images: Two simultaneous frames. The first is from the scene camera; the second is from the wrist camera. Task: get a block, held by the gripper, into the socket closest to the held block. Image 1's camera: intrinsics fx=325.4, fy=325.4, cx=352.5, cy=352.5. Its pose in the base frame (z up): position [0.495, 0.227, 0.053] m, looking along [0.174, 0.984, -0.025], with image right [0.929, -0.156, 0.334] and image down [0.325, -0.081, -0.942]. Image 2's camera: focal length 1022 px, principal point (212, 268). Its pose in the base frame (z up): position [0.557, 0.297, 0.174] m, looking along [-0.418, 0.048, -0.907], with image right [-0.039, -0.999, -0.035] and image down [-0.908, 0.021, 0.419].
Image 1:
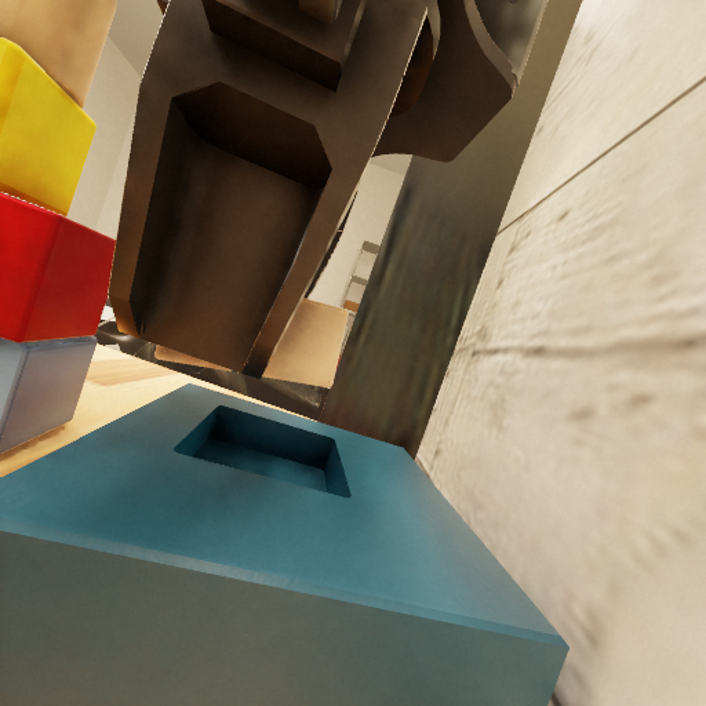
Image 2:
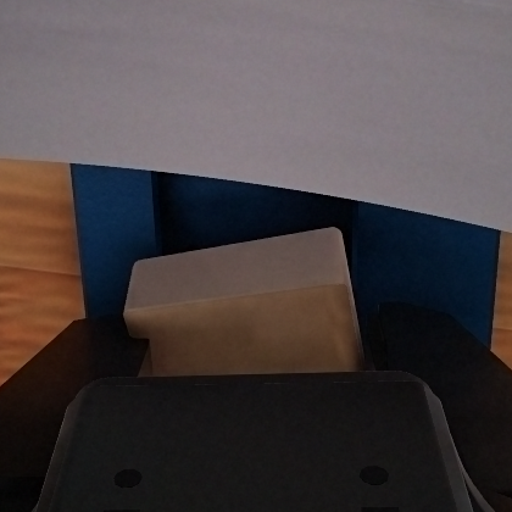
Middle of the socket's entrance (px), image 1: (273, 443)
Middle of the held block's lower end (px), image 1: (248, 363)
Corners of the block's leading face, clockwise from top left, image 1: (151, 359), (183, 344), (303, 366), (333, 389)
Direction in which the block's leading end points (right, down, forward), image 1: [-0.22, 0.98, 0.03]
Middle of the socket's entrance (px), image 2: (255, 222)
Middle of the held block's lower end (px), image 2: (255, 327)
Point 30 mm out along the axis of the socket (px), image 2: (256, 311)
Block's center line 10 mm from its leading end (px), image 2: (254, 368)
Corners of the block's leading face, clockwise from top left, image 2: (131, 259), (340, 223), (370, 390), (180, 418)
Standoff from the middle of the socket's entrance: 14.7 mm
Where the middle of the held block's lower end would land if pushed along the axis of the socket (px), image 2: (254, 283)
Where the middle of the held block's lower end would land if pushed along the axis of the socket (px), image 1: (226, 429)

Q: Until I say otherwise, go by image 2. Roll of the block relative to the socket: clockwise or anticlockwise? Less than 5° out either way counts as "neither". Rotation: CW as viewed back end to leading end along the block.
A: Anticlockwise

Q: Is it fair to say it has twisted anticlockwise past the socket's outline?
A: Yes

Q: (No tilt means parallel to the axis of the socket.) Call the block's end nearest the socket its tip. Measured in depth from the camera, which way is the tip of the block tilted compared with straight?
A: Toward the camera

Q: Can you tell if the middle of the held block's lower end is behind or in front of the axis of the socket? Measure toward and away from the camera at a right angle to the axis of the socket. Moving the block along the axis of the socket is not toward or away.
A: Behind

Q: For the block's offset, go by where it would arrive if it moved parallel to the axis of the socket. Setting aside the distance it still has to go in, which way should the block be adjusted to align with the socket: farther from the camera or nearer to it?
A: Nearer

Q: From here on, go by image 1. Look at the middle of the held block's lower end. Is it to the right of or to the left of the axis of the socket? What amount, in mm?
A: 10.4 mm left

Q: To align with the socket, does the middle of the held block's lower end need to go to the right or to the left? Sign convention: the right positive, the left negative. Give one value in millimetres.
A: 10.4
